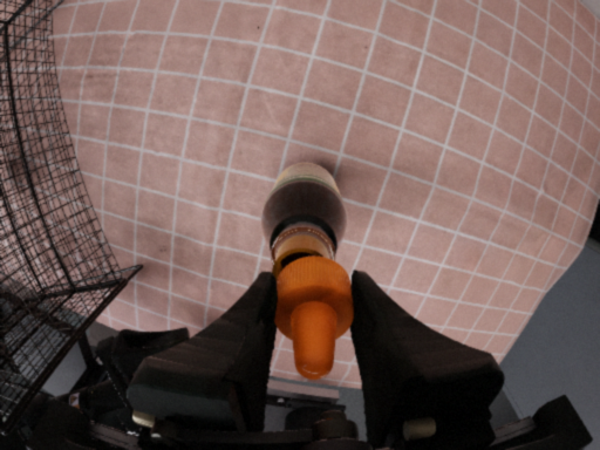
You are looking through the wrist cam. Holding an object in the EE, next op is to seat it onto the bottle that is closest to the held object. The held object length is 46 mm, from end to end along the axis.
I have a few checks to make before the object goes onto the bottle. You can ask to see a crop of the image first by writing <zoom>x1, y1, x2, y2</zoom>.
<zoom>210, 190, 430, 410</zoom>
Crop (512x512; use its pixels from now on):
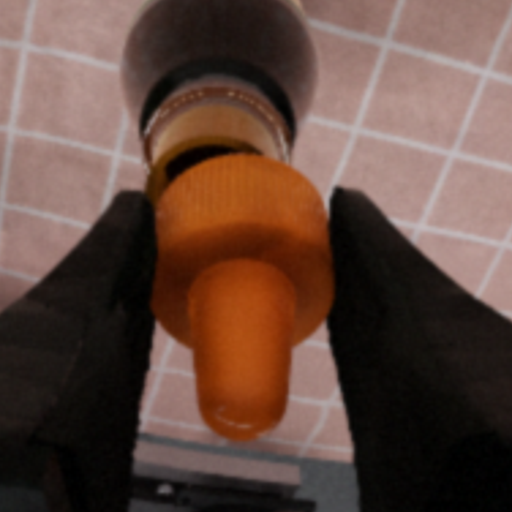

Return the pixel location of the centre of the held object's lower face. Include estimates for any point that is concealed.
(241, 228)

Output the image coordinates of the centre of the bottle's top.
(213, 198)

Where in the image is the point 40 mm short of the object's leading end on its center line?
(245, 397)

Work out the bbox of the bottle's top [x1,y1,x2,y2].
[144, 135, 283, 255]

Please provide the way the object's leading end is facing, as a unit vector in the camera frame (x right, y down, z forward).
[0.02, -0.38, 0.92]

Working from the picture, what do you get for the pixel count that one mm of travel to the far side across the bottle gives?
4.8

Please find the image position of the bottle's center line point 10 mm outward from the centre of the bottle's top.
(212, 227)

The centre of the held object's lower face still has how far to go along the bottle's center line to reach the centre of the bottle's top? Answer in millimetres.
3.3 mm

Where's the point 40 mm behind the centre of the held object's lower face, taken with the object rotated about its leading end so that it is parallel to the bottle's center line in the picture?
(244, 388)

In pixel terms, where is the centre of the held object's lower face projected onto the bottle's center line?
(213, 207)

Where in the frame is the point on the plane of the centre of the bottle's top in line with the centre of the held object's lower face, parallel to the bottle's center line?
(240, 218)

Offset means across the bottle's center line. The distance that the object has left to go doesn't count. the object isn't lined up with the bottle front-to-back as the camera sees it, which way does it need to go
forward, toward the camera

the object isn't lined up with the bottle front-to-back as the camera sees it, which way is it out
back, away from the camera

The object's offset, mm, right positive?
5.0 mm

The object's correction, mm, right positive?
-5.0 mm

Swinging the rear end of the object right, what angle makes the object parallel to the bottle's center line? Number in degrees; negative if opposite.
0

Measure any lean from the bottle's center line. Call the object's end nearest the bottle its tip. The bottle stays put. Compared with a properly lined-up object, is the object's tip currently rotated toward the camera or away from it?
The tip is rotated 3° toward the camera.
